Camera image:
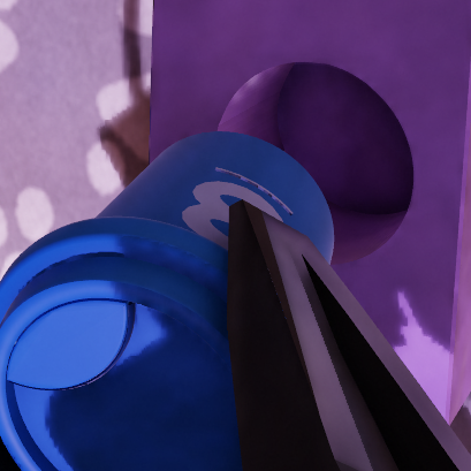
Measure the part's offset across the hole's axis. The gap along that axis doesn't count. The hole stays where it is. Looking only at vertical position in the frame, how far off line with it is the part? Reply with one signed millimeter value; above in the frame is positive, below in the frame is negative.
+1.2 mm
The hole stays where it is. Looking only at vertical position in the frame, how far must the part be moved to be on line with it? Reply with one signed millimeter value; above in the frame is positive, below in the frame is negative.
-1.2 mm
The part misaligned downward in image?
No
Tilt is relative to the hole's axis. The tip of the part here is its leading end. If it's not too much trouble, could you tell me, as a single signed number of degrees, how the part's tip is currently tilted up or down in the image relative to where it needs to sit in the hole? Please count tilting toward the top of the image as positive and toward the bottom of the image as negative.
+9°
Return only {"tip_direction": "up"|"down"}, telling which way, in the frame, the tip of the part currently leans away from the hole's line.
{"tip_direction": "up"}
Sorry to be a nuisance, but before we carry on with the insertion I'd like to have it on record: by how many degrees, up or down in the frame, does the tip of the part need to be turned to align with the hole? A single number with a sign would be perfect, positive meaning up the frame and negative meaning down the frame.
-9°
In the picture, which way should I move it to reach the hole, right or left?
left
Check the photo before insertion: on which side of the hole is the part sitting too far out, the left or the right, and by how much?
The right, 1.6 mm
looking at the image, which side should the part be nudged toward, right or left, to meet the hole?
left
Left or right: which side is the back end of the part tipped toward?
Right
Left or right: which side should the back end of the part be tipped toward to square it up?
Left
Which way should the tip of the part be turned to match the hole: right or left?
Right
